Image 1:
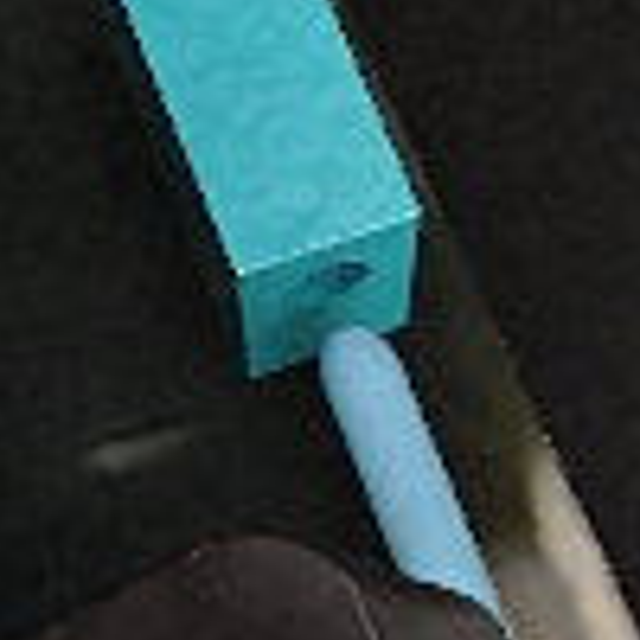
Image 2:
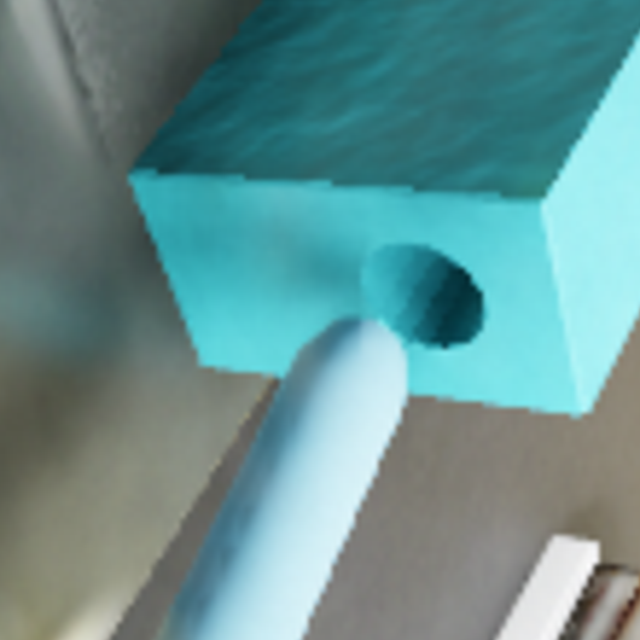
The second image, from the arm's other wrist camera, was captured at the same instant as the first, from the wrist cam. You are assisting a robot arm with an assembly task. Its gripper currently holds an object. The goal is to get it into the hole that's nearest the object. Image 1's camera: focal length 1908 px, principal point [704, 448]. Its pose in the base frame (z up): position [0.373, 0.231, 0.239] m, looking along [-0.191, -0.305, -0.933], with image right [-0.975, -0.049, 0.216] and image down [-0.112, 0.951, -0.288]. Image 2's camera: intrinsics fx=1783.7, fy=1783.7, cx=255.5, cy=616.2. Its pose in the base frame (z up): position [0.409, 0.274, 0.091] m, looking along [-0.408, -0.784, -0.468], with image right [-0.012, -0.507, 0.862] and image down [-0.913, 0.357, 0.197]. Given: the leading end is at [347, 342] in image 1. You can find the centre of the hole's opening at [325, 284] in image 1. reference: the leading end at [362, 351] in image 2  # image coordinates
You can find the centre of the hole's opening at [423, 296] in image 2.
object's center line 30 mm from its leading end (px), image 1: [442, 573]
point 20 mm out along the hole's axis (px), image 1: [392, 441]
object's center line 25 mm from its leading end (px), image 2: [252, 587]
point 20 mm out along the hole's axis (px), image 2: [313, 475]
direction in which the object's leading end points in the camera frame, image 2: [0.34, -0.74, 0.58]
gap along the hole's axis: 6.6 mm
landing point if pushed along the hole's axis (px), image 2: [397, 295]
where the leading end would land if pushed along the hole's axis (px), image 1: [326, 291]

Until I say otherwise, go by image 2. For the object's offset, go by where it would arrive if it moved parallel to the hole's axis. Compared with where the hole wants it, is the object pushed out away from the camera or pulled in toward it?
Pushed out

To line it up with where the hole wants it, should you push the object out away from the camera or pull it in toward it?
Pull in

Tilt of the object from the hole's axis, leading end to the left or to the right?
left

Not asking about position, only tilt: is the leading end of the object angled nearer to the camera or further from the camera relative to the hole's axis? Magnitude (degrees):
further, 6 deg

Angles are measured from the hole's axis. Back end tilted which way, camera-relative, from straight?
Toward the camera.
